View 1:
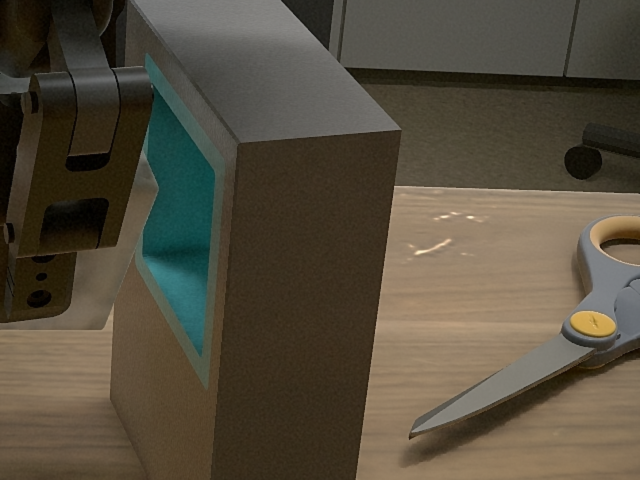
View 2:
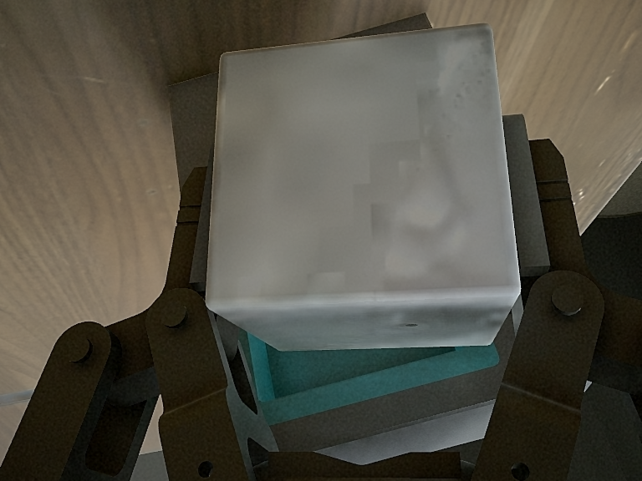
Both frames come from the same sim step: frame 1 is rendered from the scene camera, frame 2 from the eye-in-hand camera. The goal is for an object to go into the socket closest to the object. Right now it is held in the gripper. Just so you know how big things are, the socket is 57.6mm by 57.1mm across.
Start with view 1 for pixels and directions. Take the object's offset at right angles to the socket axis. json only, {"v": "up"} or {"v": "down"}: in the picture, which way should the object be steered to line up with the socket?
{"v": "down"}
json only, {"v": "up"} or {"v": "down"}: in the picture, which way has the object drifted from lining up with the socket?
{"v": "up"}
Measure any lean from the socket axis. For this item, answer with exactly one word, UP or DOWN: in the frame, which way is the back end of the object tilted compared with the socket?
UP
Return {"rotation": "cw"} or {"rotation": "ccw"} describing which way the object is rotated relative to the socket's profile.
{"rotation": "cw"}
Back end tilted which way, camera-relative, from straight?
Toward the camera.
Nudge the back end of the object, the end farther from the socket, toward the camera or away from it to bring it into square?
Away from it
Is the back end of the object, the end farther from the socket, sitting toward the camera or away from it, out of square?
Toward the camera
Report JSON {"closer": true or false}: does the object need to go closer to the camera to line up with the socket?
{"closer": true}
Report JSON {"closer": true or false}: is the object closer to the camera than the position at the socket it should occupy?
{"closer": false}
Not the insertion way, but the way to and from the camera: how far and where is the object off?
10 mm too far from the camera
